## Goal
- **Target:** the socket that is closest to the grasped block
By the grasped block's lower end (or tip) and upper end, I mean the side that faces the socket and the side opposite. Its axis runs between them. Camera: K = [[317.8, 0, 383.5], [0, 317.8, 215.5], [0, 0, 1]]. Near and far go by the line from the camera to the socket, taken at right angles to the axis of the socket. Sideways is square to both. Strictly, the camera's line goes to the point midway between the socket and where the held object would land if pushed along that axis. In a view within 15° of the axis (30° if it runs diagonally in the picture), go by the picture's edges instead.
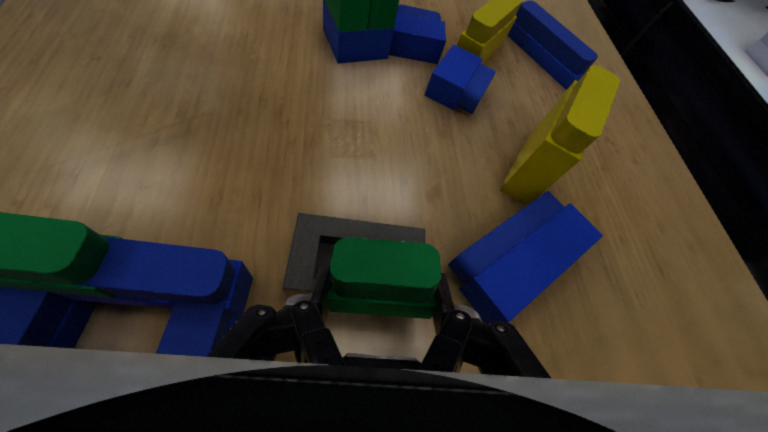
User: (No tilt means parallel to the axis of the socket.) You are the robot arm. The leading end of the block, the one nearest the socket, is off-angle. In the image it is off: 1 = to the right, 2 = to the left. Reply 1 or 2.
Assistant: 1

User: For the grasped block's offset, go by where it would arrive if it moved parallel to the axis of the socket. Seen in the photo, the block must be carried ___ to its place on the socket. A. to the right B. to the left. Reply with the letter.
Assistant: B

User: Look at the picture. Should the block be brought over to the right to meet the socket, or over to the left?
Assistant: left

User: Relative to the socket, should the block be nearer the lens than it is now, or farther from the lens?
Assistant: Farther

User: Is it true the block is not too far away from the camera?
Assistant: Yes

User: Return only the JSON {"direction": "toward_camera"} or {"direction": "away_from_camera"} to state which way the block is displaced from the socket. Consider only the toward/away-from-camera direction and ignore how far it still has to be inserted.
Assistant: {"direction": "toward_camera"}

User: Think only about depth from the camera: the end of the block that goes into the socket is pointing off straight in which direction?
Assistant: Toward the camera

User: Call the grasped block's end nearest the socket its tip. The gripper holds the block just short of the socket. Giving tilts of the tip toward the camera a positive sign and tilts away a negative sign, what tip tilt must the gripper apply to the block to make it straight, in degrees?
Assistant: -7°

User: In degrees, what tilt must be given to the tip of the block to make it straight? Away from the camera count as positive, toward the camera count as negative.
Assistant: +7°
